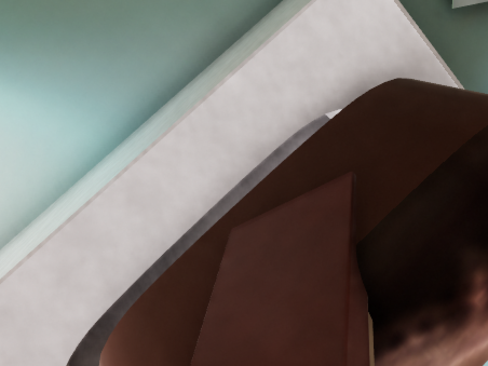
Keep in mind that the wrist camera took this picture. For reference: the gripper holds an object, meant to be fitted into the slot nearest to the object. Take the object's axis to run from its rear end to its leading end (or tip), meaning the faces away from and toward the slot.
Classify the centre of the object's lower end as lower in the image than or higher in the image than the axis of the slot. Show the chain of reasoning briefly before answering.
Leading end at [290, 246], slot at [244, 272]
Gap along the axis ≈ 11.3 mm
Pushed straight in, it lands at [272, 233]
Its miss has a component of 36.1 px up in the image
Scale that way ≈ 4.92 px/mm
Offset = 36.1 / 4.92 = 7.3 mm
Answer: higher
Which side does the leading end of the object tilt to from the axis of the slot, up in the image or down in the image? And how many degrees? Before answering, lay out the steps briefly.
Leading end at [290, 246]
30 mm back along its center line: [368, 315]
If it were straight, that would be at [358, 291]
The difference has a component of 25.7 px down in the image
At about 6.78 px/mm, that's 25.7 / 6.78 = 3.8 mm
Its rear end leans asin(3.8 / 30) = 7° that way, so its leading end points up in the image
Answer: 7 deg up
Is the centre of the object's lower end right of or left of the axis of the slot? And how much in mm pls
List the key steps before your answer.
Leading end at [290, 246], slot at [244, 272]
Gap along the axis ≈ 11.3 mm
Pushed straight in, it lands at [272, 233]
Its miss has a component of 27.7 px right
Scale that way ≈ 4.77 px/mm
Offset = 27.7 / 4.77 = 5.8 mm
Answer: 5.8 mm right
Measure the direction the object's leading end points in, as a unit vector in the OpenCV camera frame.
[-0.38, -0.15, 0.91]
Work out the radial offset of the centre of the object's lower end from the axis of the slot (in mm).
9.3
